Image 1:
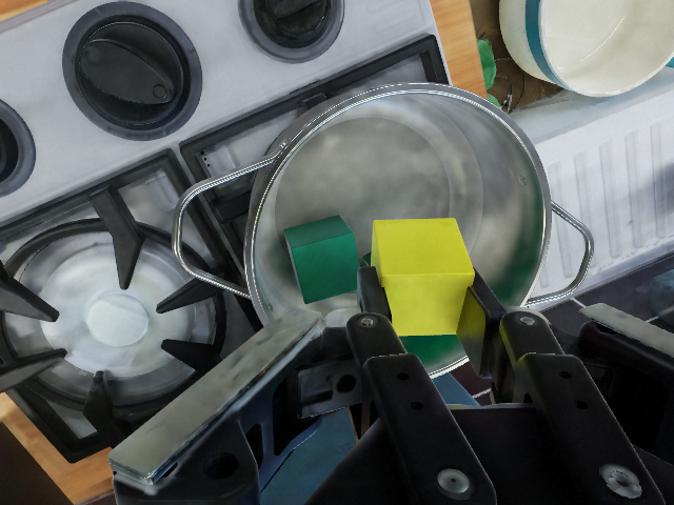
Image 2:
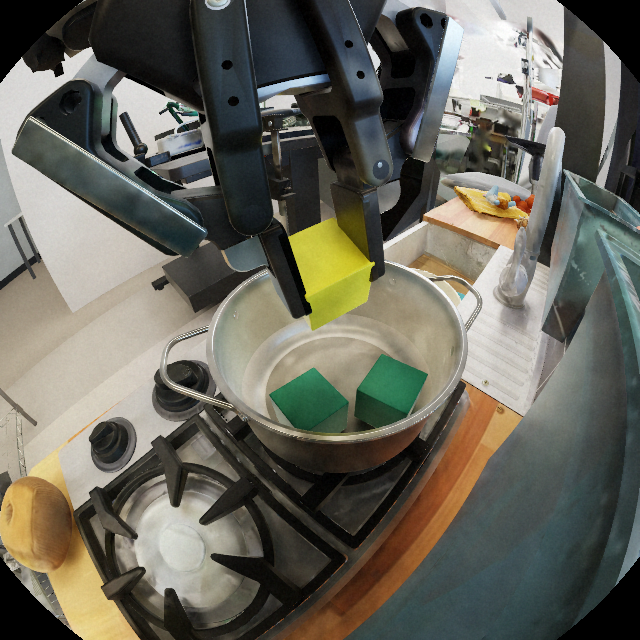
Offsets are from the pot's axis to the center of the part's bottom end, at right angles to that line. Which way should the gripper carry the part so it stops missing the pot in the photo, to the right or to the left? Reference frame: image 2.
It should carry it to the right.

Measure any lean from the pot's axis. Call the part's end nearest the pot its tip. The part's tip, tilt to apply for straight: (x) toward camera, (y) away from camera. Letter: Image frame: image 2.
x

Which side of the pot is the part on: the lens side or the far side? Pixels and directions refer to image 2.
the far side
